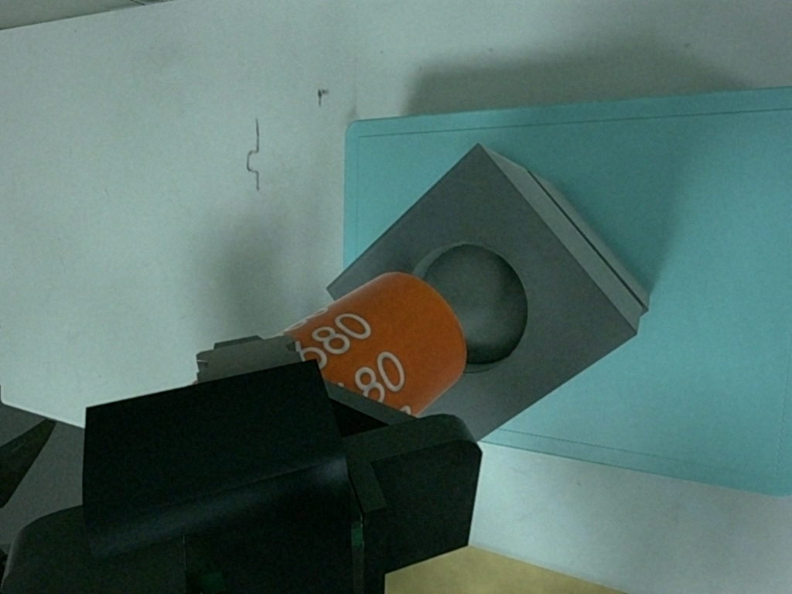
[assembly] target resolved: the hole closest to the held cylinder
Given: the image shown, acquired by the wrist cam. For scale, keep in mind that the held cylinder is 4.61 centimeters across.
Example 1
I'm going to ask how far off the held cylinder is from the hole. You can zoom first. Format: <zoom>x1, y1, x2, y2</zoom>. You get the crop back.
<zoom>330, 150, 630, 450</zoom>
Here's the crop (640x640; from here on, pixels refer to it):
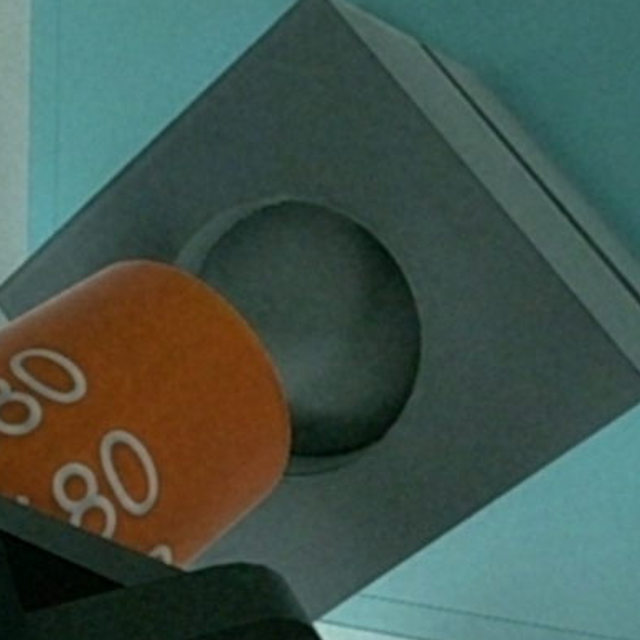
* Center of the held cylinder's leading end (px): [176, 387]
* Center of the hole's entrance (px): [282, 338]
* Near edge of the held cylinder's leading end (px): [276, 366]
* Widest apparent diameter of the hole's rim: 277 px
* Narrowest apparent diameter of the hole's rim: 260 px
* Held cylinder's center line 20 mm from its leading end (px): [96, 444]
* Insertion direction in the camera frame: [0.43, -0.09, 0.90]
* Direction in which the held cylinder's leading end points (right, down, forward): [0.65, -0.40, 0.64]
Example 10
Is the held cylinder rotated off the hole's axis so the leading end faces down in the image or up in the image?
Up
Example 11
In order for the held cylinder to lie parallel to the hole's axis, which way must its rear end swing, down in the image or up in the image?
Up
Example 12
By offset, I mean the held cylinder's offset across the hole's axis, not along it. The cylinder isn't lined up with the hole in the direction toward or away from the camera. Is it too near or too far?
Too far
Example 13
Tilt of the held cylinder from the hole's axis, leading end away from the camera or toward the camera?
Toward
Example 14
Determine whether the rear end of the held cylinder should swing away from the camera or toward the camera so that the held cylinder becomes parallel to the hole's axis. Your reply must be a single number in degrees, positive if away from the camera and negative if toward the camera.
-24
